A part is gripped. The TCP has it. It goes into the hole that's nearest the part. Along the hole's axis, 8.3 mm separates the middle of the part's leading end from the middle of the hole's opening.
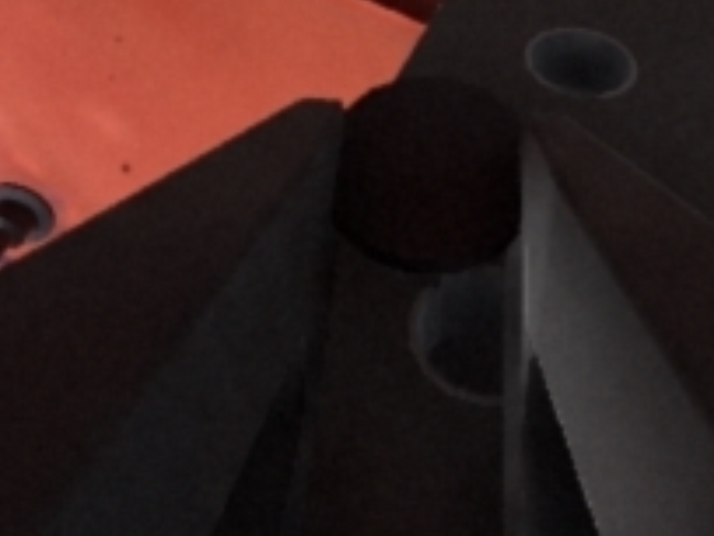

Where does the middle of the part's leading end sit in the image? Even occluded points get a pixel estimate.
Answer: [421, 265]
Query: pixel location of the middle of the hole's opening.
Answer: [488, 329]
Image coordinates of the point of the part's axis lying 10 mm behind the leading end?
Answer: [428, 187]
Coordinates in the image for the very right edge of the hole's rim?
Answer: [560, 339]
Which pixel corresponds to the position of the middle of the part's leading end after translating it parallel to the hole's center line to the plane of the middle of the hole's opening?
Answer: [415, 340]
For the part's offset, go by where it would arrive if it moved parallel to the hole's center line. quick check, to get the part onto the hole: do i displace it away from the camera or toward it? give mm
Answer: away from the camera, 1.8 mm
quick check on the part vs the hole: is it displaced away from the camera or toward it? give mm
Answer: toward the camera, 1.8 mm
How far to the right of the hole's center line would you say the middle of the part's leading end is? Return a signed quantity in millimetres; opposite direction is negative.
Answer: -5.6
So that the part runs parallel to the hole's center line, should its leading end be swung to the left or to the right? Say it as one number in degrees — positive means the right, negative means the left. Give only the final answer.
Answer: 1
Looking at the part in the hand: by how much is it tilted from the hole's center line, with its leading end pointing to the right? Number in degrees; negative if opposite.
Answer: -1
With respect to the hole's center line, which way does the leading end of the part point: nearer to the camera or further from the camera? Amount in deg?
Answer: 12° further
